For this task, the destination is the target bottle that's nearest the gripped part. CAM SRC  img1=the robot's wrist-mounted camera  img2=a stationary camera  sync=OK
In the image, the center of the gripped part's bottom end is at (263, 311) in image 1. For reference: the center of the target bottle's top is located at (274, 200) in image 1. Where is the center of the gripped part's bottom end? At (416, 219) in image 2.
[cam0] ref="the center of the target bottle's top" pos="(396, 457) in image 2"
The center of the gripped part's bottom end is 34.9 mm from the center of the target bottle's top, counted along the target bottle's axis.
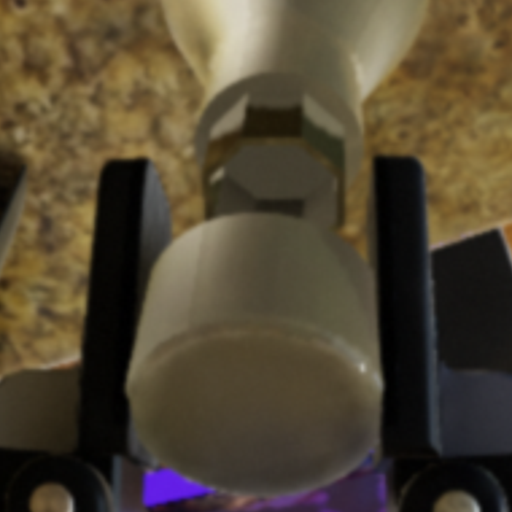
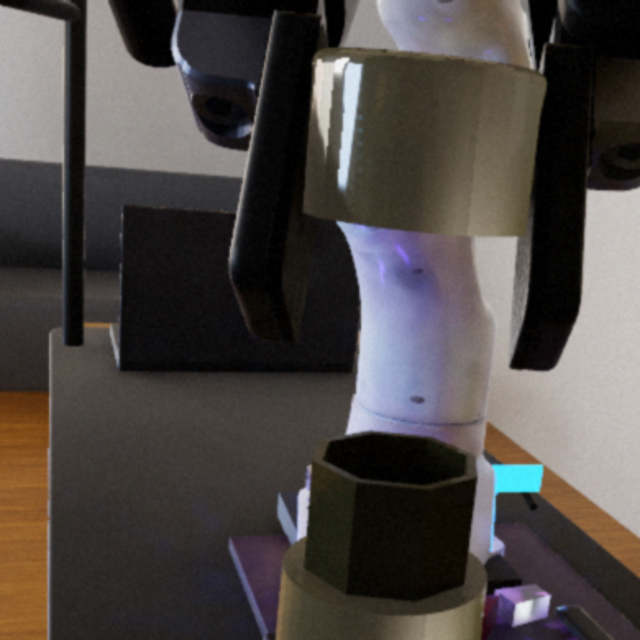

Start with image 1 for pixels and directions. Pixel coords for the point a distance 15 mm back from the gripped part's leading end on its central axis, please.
(257, 391)

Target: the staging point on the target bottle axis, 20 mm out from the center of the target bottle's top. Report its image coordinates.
(267, 273)

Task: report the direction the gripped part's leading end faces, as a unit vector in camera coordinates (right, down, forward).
[-0.01, -0.43, 0.90]

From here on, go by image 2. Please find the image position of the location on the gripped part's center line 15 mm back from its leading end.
(427, 101)

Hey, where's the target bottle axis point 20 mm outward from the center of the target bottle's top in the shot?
(409, 323)

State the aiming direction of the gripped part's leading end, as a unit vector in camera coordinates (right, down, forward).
[-0.10, 0.96, 0.26]

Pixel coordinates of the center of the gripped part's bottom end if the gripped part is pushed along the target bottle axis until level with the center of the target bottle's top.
(391, 469)

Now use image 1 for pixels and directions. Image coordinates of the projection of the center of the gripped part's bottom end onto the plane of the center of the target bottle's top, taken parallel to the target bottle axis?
(275, 173)

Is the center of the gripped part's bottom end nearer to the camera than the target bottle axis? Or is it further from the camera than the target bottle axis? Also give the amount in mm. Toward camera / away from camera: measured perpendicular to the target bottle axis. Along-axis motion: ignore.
Nearer, 5.1 mm
